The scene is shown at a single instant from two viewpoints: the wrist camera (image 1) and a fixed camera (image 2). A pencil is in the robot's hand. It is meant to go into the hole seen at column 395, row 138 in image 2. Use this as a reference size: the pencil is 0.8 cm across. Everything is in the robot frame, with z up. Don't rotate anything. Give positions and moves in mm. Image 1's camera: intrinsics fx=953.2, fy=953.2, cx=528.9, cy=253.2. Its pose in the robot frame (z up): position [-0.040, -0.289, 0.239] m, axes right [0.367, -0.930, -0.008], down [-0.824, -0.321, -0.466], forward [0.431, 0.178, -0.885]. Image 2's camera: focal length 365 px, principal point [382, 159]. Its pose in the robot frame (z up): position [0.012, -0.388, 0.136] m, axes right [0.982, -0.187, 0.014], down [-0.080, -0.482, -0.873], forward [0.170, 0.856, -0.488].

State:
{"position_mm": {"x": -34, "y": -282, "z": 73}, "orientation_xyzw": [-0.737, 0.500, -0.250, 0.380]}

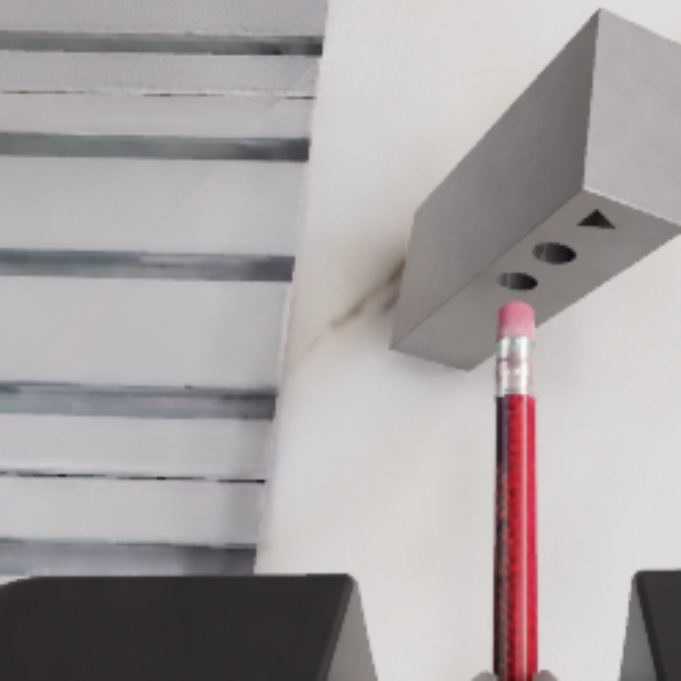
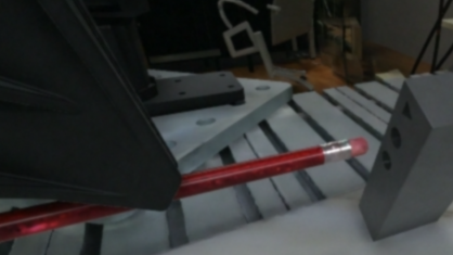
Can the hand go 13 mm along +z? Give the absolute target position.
{"x": -34, "y": -282, "z": 86}
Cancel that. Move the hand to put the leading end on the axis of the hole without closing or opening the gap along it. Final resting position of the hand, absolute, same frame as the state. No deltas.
{"x": -32, "y": -288, "z": 77}
